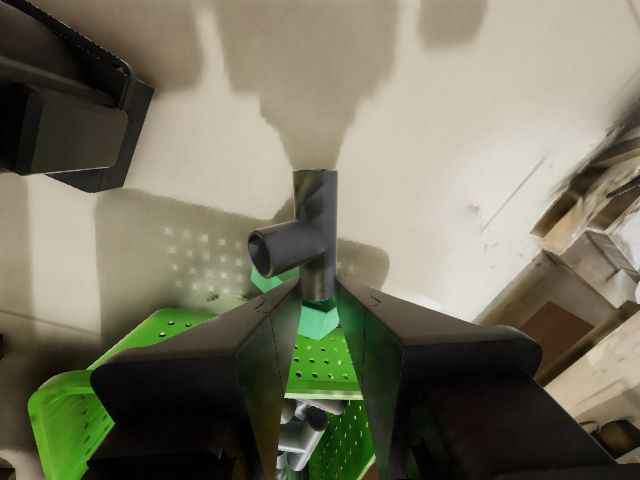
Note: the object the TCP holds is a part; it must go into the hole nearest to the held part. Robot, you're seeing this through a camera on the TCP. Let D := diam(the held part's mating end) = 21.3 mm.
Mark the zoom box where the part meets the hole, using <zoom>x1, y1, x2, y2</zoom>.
<zoom>200, 160, 400, 360</zoom>
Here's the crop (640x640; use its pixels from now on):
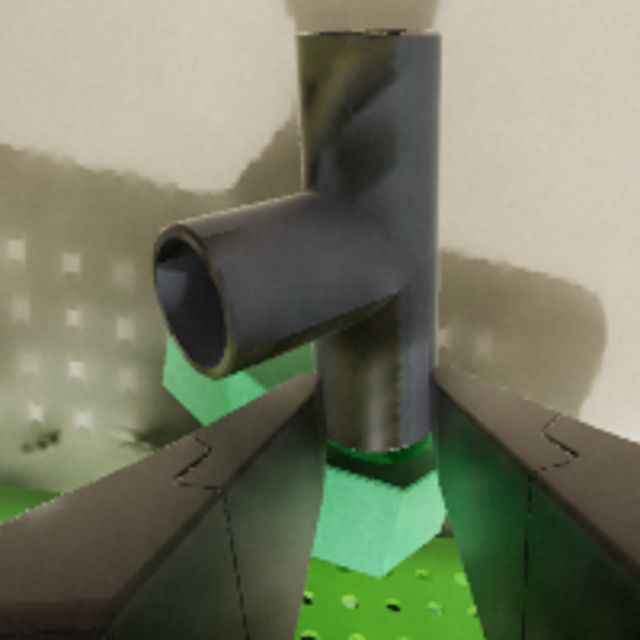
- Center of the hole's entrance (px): (371, 423)
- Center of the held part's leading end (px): (376, 416)
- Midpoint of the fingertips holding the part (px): (381, 388)
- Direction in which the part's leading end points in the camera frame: [0.02, 0.94, 0.35]
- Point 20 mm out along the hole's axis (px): (395, 329)
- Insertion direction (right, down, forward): [-0.22, 0.91, 0.35]
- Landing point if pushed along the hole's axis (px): (371, 438)
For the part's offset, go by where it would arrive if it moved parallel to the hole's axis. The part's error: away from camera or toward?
Toward the camera.
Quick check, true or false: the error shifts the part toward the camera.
True
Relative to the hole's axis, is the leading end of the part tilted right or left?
Right
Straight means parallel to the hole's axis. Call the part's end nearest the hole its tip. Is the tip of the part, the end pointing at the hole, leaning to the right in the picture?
Yes
